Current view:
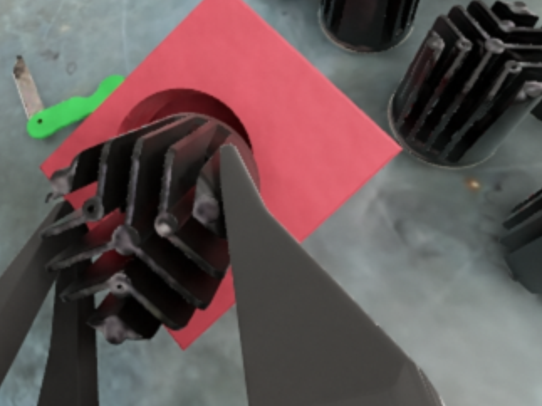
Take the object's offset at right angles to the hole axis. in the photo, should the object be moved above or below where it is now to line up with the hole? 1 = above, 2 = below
1
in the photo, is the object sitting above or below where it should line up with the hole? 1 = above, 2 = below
2
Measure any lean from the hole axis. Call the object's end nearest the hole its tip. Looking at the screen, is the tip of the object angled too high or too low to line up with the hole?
Too high
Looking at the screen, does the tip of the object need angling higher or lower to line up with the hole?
Lower
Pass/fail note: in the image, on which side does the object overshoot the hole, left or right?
Right
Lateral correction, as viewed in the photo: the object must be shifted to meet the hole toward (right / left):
Left
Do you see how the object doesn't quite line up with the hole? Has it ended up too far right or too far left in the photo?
It's ended up too far right.
